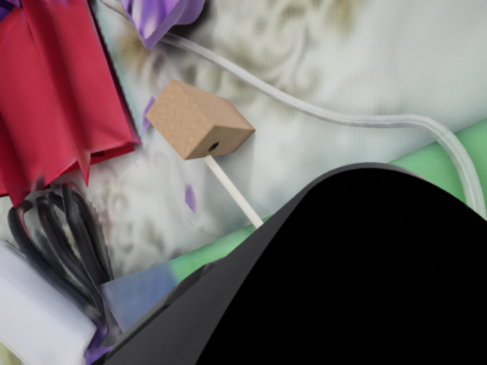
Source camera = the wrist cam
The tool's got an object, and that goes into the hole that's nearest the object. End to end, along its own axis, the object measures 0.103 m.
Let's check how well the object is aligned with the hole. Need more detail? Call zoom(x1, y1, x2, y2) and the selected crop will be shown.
zoom(160, 110, 260, 210)
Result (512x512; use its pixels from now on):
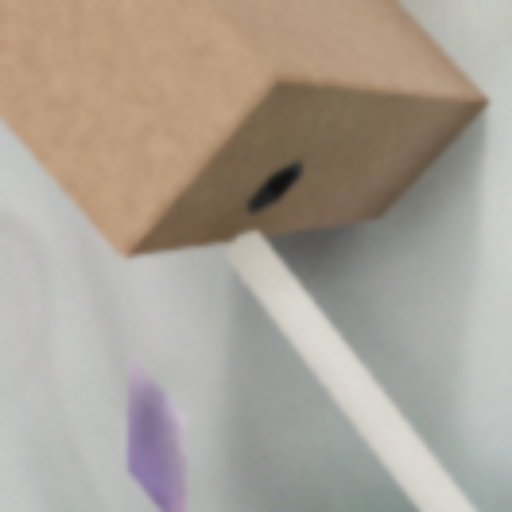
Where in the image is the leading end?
(241,243)
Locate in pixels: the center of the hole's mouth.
(275,187)
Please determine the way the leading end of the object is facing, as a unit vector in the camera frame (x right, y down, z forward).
[-0.60, -0.76, 0.25]
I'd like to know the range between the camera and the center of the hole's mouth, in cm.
11.9 cm
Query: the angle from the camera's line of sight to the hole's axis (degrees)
73.6
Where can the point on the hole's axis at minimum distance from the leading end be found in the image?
(287,201)
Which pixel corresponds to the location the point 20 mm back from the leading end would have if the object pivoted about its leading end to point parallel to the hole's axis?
(384,405)
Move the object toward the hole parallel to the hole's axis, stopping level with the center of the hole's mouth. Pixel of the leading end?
(229,229)
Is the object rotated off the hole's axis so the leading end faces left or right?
Right
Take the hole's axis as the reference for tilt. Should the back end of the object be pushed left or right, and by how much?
Right, 3.4°
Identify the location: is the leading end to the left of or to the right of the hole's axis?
Left
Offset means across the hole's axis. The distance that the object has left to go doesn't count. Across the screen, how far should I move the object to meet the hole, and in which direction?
6 mm to the right
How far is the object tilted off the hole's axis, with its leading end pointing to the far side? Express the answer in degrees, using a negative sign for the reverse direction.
8.6
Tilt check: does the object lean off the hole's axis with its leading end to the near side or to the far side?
Far side
